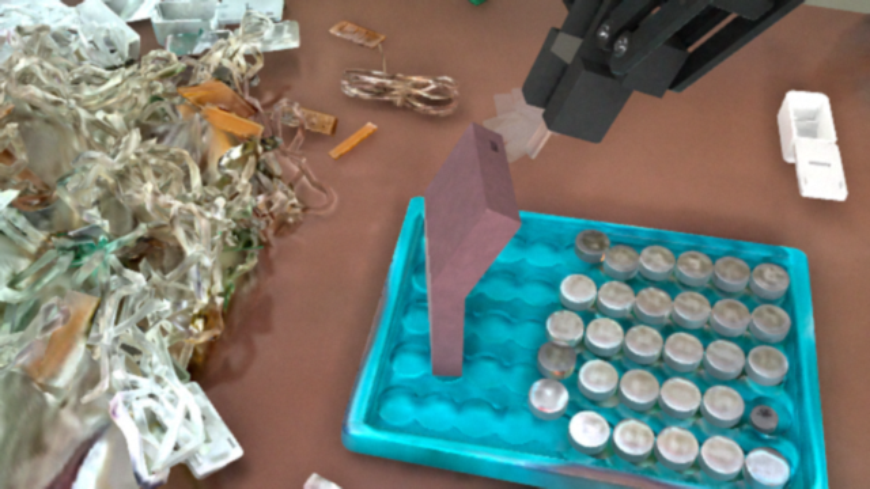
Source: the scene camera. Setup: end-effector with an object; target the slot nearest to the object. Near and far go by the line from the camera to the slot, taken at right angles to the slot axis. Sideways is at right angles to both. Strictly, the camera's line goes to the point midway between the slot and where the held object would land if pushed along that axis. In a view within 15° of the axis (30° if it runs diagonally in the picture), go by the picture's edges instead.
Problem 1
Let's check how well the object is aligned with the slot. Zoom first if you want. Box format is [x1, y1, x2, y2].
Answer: [430, 70, 570, 210]
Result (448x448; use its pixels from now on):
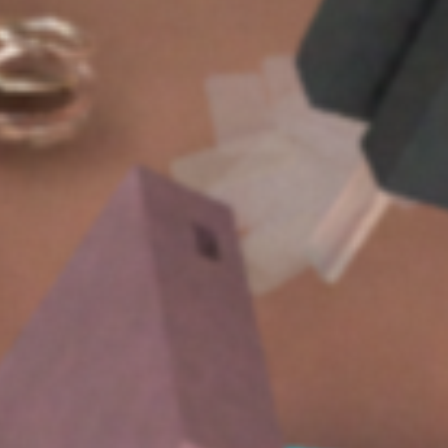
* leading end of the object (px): [318, 267]
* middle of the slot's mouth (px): [206, 242]
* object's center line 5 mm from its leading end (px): [349, 221]
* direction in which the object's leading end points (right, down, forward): [-0.45, 0.71, 0.54]
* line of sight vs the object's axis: 66 degrees
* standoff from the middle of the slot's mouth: 3.8 mm
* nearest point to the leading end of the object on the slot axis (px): [230, 207]
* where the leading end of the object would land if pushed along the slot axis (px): [293, 301]
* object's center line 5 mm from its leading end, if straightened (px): [352, 222]
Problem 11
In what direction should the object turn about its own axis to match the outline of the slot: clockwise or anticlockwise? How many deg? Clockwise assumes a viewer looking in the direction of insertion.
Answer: Can't tell exactly from this view: probably between 30 degrees clockwise and 11 degrees anticlockwise. A closer look or another angle would help.
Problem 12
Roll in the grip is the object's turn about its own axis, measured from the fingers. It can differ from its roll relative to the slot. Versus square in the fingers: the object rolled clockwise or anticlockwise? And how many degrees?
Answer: Unclear from this view: probably between 8 degrees clockwise and 32 degrees anticlockwise. A closer look or another angle would help.
